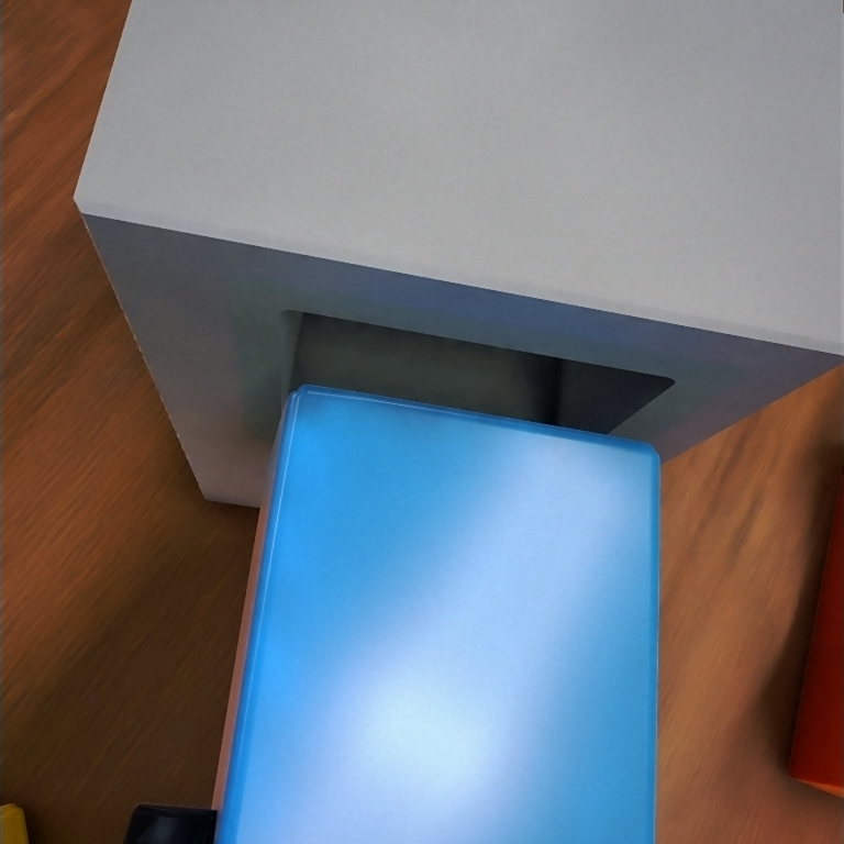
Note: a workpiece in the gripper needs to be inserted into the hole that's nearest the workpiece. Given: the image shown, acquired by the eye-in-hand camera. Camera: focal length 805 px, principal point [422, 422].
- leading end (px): [437, 452]
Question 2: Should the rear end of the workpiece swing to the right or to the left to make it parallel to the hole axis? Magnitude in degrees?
left, 1 degree
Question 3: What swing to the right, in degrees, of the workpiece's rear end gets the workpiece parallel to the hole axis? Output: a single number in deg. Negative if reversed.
-1
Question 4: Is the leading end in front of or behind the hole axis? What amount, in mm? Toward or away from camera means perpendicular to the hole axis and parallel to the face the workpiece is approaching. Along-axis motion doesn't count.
0 mm
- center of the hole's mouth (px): [446, 409]
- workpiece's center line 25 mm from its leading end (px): [406, 756]
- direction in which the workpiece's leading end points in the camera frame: [0.10, -0.96, 0.28]
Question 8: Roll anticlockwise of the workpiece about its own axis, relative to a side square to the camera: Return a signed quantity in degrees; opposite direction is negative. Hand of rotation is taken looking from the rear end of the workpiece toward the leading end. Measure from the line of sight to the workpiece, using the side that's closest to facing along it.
-13
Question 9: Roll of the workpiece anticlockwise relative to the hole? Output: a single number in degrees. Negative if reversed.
-5
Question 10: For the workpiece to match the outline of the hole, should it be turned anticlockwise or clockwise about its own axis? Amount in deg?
anticlockwise, 5 degrees
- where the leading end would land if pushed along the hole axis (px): [442, 411]
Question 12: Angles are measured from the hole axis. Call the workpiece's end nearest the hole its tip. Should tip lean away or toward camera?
away
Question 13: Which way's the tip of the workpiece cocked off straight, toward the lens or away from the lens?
Toward
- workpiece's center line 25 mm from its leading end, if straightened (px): [401, 756]
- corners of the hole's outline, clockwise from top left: [280, 307], [681, 379], [552, 475], [281, 431]
